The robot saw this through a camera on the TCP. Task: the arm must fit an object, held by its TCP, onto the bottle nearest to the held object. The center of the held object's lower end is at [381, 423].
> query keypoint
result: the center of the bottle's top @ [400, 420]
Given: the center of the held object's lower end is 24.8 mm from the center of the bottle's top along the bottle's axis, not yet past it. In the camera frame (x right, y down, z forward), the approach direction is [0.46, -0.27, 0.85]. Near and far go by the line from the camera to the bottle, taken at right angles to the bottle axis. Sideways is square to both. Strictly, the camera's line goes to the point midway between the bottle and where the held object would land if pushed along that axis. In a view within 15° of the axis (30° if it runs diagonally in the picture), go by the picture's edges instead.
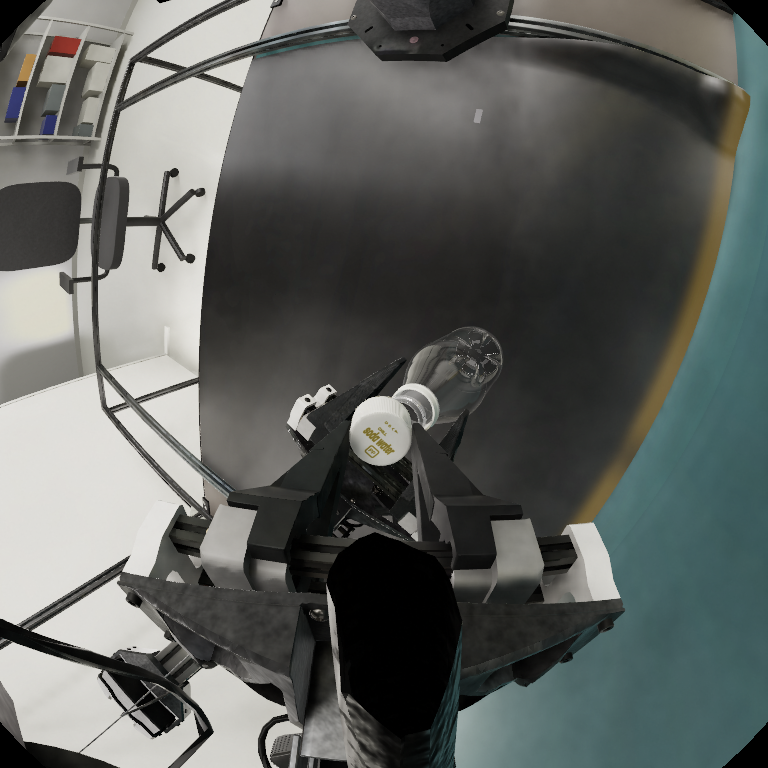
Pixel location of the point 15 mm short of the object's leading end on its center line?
[380, 436]

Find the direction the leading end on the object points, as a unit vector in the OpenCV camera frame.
[0.02, -0.33, 0.94]

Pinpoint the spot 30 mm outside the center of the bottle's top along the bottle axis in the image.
[376, 440]

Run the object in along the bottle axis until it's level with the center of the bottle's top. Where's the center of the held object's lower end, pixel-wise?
[401, 407]

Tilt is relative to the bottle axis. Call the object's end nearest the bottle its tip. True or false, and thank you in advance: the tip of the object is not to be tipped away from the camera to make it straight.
True

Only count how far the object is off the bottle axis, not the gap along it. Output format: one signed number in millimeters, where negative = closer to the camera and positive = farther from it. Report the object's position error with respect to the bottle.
-6

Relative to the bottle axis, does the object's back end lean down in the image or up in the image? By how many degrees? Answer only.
Down, 19 degrees
